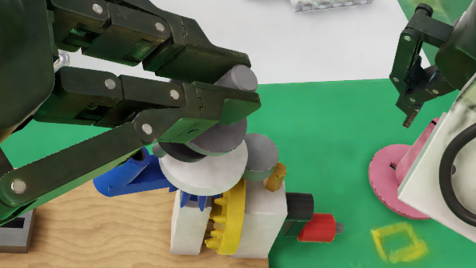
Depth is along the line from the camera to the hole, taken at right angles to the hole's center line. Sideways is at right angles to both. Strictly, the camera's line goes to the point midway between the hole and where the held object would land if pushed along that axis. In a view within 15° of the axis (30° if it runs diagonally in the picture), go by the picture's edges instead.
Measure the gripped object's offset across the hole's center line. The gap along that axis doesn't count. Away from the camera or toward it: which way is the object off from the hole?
away

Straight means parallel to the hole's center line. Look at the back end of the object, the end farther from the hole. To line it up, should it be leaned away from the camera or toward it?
Away

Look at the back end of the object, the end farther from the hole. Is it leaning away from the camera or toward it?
Toward it

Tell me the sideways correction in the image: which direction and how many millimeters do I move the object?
Left, 7.7 mm

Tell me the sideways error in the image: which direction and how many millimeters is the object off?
Right, 7.7 mm
